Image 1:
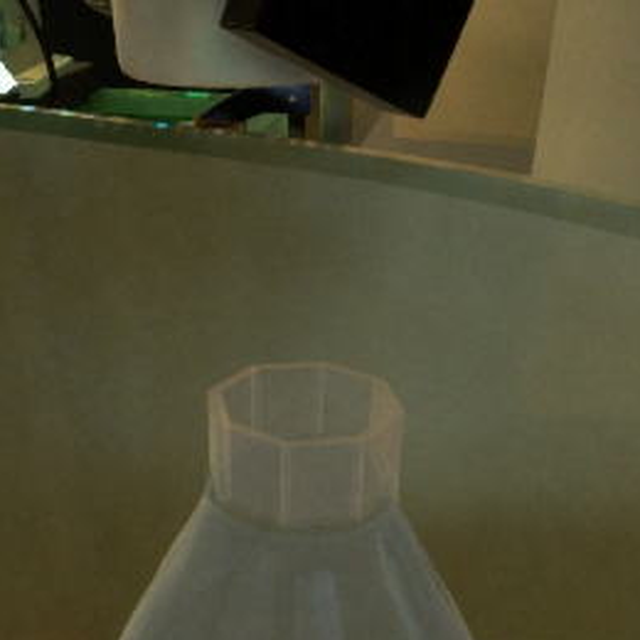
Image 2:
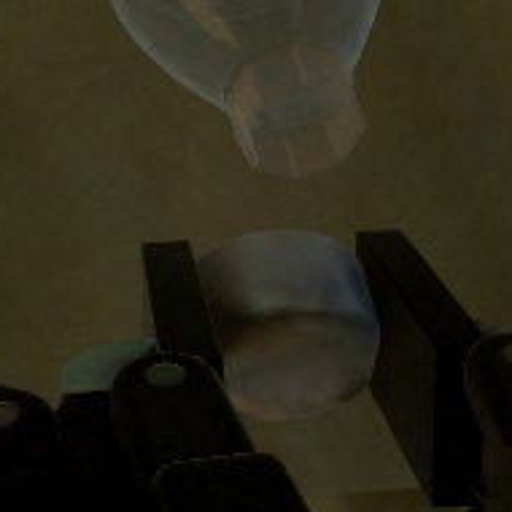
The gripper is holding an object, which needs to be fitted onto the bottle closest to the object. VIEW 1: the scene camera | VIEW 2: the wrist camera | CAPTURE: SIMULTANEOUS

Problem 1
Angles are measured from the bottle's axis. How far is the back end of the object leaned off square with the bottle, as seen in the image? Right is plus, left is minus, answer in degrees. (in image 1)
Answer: -2°
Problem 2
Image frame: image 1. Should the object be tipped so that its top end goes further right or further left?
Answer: right
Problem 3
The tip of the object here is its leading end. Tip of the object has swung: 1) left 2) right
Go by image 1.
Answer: 2
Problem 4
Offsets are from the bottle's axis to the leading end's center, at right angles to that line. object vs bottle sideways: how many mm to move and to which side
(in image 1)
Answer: 6 mm, right
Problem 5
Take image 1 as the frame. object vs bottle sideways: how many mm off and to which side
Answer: 6 mm, left
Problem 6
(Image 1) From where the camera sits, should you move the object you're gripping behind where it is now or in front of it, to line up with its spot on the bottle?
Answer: In front
